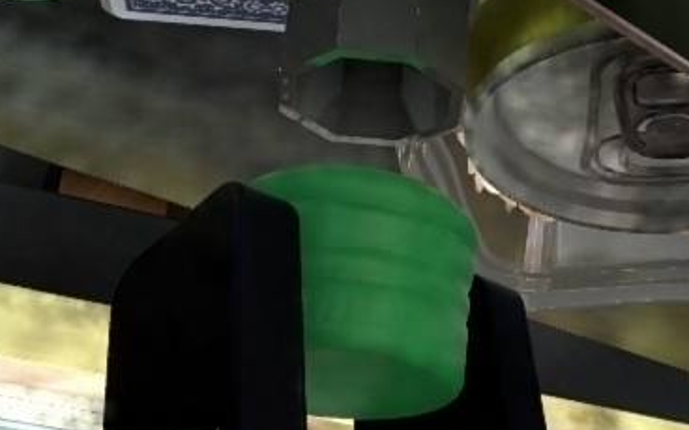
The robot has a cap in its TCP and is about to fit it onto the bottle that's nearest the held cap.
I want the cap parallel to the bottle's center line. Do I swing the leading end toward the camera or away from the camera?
away

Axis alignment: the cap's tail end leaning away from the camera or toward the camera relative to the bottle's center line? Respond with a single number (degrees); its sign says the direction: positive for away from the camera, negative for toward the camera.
2

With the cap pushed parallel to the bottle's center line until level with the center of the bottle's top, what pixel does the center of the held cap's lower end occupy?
(362, 111)

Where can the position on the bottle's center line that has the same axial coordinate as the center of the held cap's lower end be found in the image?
(361, 203)

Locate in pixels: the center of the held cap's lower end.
(353, 212)

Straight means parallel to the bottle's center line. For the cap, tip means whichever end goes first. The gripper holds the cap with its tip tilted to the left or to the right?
The tip is tilted to the right.

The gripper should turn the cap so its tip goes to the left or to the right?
So the tip goes to the left.

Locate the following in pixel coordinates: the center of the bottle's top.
(370, 100)

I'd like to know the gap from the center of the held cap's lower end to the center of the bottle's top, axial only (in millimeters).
12.1 mm

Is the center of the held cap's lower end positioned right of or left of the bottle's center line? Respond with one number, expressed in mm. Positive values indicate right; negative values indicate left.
-0.8

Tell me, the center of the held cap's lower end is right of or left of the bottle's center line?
left

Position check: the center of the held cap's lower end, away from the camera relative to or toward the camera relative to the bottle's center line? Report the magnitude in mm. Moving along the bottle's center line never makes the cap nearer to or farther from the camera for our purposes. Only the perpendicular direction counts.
away, 2.3 mm

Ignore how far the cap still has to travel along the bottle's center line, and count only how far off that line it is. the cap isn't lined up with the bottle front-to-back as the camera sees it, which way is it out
back, away from the camera
